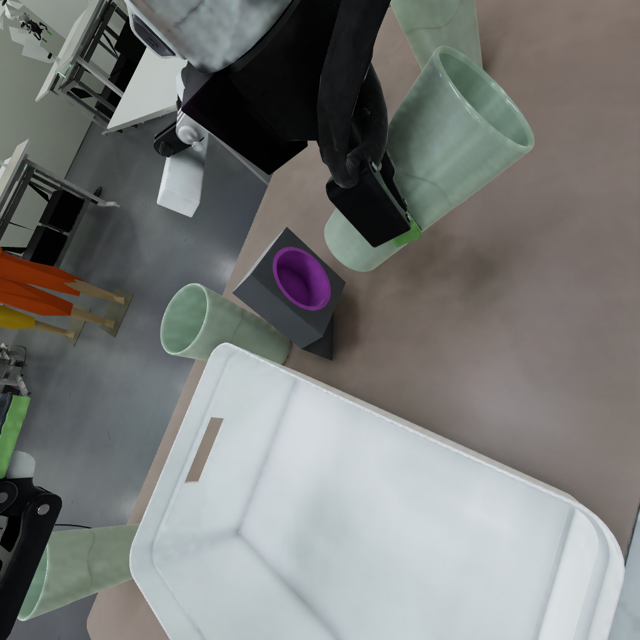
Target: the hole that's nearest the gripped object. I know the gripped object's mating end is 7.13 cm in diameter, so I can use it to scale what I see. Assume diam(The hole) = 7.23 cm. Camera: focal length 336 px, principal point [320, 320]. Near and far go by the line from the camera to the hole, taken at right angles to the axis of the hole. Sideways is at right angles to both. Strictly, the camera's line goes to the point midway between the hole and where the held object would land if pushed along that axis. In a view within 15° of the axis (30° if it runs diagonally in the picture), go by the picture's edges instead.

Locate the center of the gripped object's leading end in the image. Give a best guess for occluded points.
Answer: [351, 244]
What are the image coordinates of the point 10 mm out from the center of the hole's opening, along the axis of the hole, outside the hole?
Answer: [308, 273]
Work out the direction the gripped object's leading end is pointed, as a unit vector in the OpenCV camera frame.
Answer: [-0.48, 0.42, 0.77]
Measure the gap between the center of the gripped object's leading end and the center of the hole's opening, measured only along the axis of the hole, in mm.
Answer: 75
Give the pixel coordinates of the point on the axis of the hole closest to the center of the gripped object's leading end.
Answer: [347, 242]
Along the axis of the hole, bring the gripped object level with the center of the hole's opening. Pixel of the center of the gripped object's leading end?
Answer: [307, 279]
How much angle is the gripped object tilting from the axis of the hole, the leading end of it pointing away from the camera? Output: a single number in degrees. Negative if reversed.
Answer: 7
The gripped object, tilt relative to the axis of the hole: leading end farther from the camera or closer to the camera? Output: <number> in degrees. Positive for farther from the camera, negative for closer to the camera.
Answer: 7
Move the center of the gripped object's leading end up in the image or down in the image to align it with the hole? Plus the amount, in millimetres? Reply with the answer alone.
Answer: 4 mm up
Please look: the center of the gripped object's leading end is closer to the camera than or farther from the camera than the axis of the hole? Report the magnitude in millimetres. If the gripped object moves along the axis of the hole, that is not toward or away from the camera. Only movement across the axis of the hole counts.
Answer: 5 mm farther
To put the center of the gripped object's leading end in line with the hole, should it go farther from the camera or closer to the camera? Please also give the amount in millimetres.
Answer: 5 mm closer
